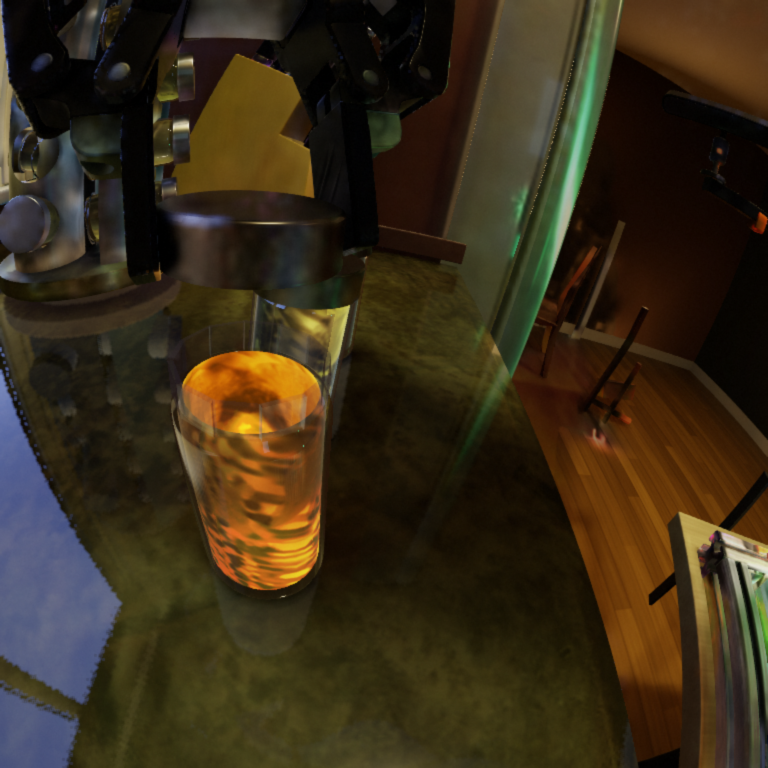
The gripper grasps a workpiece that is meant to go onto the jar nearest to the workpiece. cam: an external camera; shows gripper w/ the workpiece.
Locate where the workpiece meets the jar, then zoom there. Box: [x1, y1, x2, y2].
[120, 130, 420, 430]
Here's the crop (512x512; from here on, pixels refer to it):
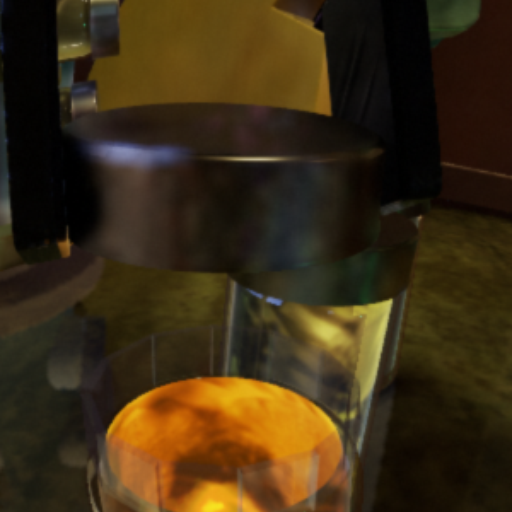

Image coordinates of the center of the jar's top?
(222, 384)

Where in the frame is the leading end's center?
(220, 214)

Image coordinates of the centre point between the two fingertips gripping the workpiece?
(233, 240)

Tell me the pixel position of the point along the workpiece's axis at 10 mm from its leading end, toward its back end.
(225, 144)

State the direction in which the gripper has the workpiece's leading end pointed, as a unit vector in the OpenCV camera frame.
[-0.18, 0.82, 0.54]

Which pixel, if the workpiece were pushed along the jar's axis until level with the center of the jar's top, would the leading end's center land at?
(213, 346)

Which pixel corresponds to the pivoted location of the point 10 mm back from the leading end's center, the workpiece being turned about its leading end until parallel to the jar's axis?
(226, 144)

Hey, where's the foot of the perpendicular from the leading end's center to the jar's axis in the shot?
(229, 241)

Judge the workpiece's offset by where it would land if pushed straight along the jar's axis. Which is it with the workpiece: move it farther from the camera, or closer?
Move it closer to the camera, 11 mm.

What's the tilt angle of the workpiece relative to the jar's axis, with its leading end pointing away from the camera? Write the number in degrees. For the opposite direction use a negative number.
0

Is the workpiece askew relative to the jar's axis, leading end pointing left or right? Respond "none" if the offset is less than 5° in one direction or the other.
none

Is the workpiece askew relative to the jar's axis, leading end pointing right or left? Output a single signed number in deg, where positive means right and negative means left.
1
